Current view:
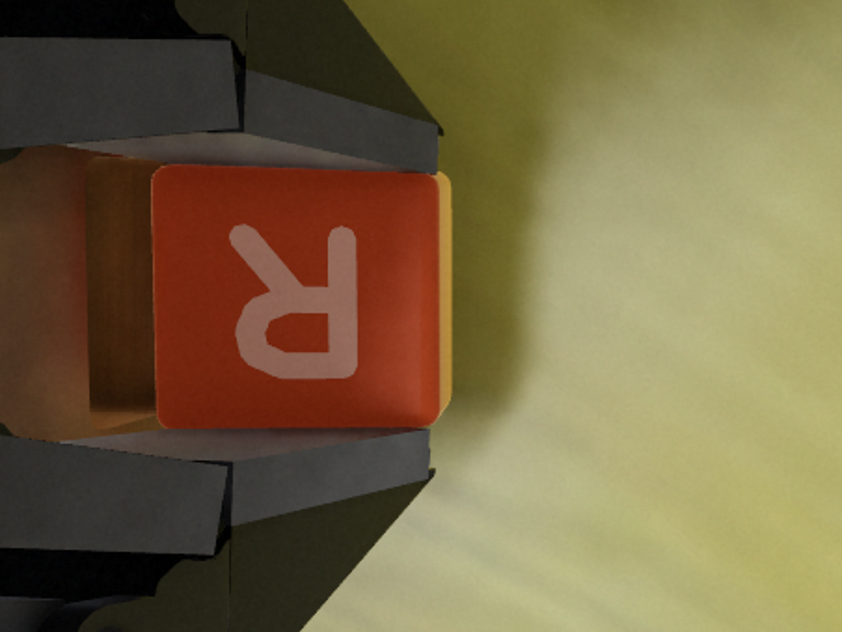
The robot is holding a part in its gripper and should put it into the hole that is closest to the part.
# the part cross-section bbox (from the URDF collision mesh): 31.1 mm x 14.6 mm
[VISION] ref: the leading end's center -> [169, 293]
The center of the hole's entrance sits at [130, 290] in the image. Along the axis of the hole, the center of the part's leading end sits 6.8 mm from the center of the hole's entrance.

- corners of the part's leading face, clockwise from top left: [144, 165], [185, 163], [190, 409], [151, 433]

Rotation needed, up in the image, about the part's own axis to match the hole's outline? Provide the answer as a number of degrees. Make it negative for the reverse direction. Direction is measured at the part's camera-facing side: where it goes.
2

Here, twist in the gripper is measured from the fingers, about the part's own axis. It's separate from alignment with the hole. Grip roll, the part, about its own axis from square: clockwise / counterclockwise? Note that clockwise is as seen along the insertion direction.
counterclockwise
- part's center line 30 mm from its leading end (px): [436, 296]

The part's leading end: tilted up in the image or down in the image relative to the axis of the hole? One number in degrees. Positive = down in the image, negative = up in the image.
1
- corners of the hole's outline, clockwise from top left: [83, 155], [167, 158], [172, 410], [89, 433]

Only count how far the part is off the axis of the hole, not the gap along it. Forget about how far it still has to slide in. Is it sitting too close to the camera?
Yes

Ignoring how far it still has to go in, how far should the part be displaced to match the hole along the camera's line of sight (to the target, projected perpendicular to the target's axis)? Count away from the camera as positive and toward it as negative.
+3.3 mm
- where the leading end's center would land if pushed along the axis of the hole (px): [112, 292]
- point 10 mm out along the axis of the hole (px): [211, 292]

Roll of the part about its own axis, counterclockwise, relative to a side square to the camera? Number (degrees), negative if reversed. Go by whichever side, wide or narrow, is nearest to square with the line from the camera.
7

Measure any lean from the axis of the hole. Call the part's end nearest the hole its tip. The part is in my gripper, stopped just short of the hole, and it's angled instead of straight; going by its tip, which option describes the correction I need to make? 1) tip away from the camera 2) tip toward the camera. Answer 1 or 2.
1

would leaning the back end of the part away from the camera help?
no
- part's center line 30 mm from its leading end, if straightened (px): [419, 300]
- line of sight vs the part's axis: 73°
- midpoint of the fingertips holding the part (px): [327, 299]
